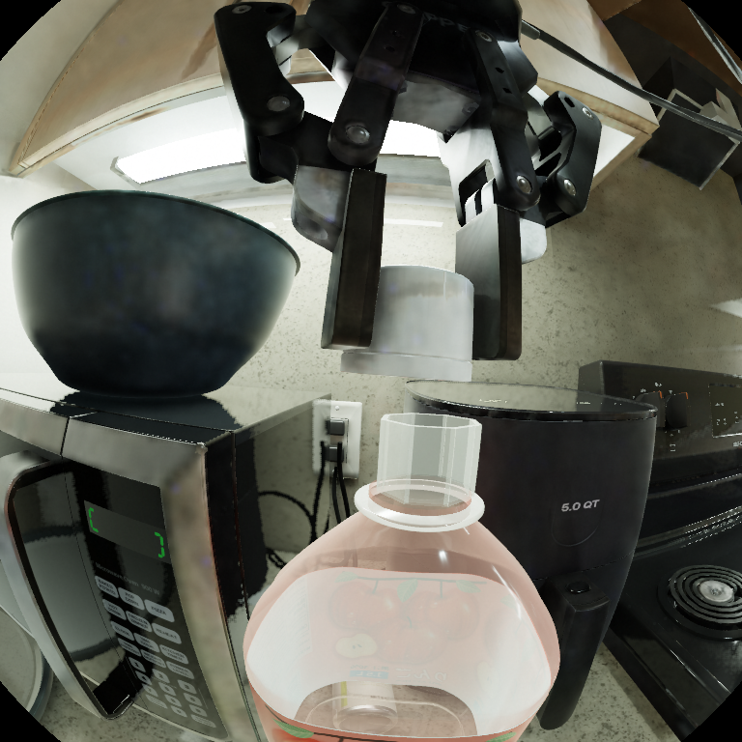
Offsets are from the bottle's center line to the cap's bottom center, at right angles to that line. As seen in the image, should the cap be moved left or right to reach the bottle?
Right

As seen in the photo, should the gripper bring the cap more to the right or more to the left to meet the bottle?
It should bring it more to the right.
